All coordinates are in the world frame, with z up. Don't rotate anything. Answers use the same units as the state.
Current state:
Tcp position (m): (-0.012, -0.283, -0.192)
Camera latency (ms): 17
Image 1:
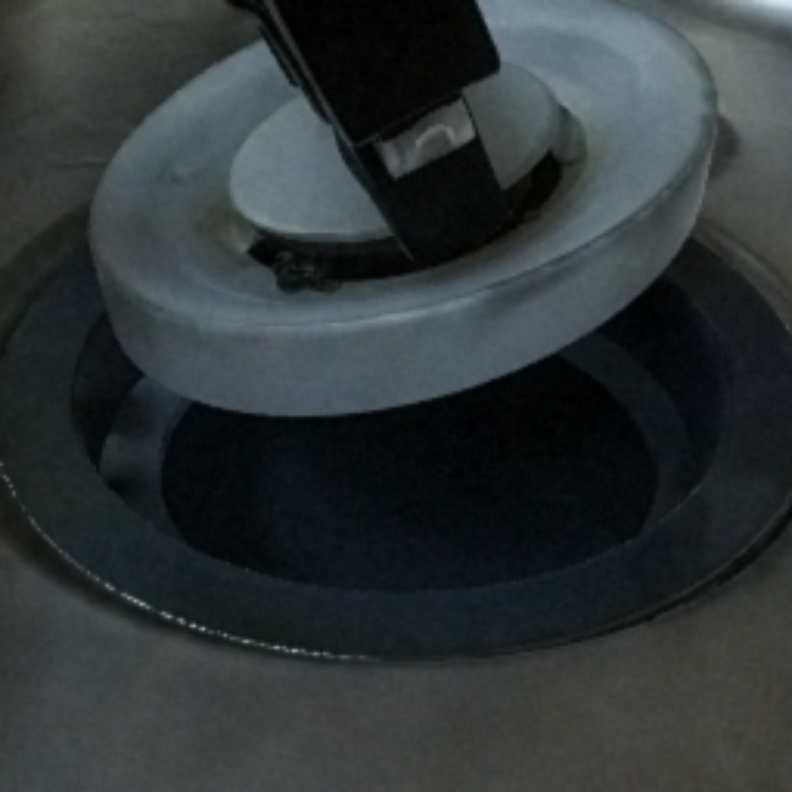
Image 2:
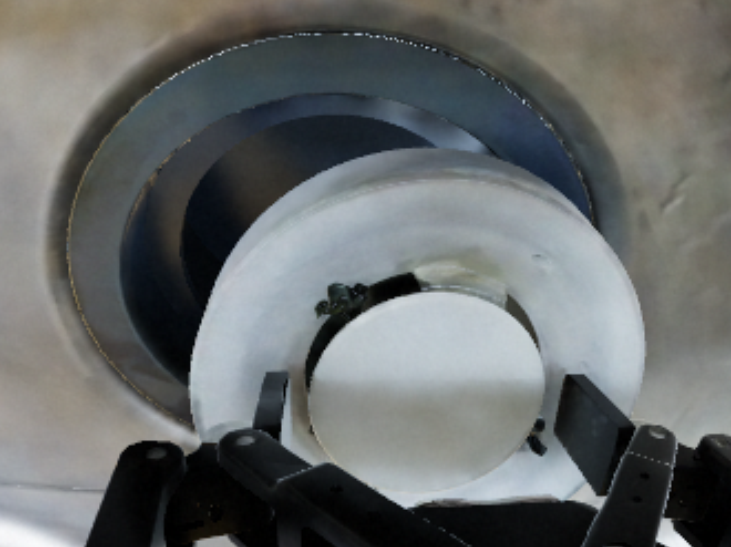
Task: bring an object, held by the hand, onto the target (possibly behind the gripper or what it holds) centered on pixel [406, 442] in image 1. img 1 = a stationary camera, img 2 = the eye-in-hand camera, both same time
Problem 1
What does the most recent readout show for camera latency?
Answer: 17 ms

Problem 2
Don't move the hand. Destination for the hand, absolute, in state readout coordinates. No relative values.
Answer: (-0.012, -0.283, -0.192)

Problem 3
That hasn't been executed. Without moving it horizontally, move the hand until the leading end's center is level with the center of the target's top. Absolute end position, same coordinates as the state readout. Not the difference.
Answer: (-0.012, -0.283, -0.244)
